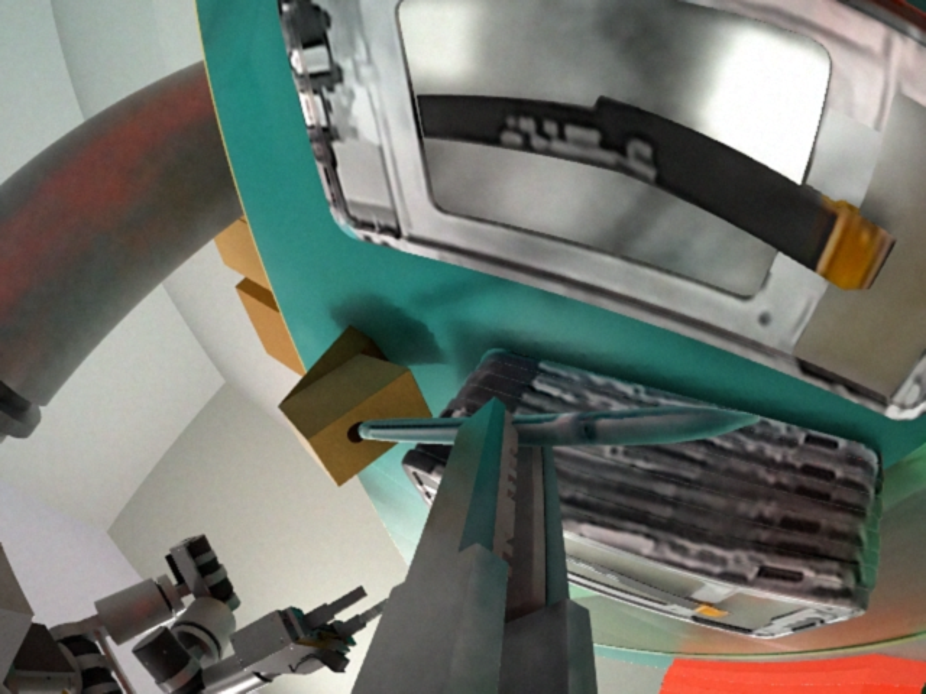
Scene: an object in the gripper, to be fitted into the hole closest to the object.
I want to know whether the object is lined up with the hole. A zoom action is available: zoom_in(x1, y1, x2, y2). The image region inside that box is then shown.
zoom_in(290, 360, 440, 510)
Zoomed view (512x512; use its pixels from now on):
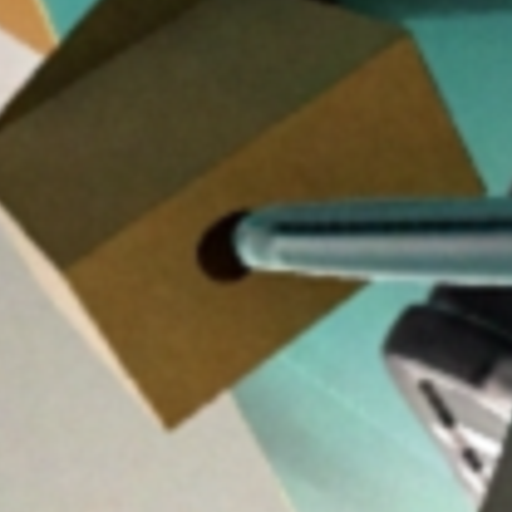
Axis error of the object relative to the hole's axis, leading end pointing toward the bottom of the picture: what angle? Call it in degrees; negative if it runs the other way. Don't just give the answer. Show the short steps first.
Leading end at (255, 234)
30 mm back along its center line: (430, 238)
If it were straight, that would be at (400, 330)
The difference has a component of 78.7 px toward the top of the picture
At about 10.97 px/mm, that's 78.7 / 10.97 = 7.2 mm
Its rear end leans asin(7.2 / 30) = 14° that way, so its leading end points toward the bottom of the picture
So: +14
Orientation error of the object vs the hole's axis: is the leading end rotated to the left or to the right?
left
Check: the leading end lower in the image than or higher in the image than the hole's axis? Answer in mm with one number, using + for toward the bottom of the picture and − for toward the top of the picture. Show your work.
Leading end at (255, 234), hole at (231, 245)
Gap along the axis ≈ 10.2 mm
Pushed straight in, it lands at (217, 208)
Its miss has a component of 39.7 px toward the top of the picture
Scale that way ≈ 8.67 px/mm
Offset = 39.7 / 8.67 = 4.6 mm
So: -4.6
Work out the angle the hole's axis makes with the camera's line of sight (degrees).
29°
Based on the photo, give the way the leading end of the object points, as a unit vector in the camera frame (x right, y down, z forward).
[-0.69, 0.15, 0.71]
